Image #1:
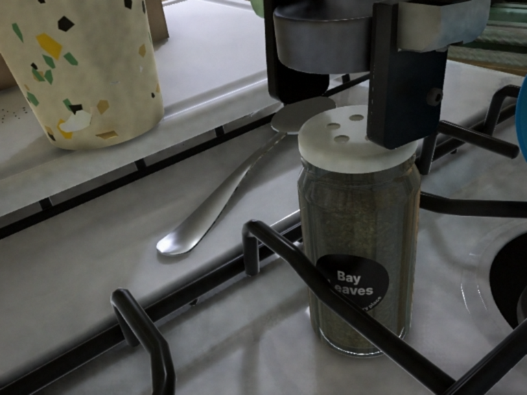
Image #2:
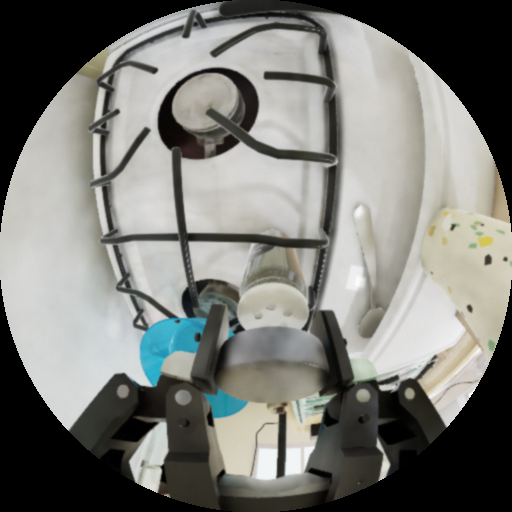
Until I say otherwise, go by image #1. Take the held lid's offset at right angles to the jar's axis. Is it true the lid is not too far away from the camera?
Yes
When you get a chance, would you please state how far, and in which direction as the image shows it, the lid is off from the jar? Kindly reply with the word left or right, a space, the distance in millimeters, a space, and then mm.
left 1.2 mm
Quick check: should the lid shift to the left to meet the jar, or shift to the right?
It should shift to the right.
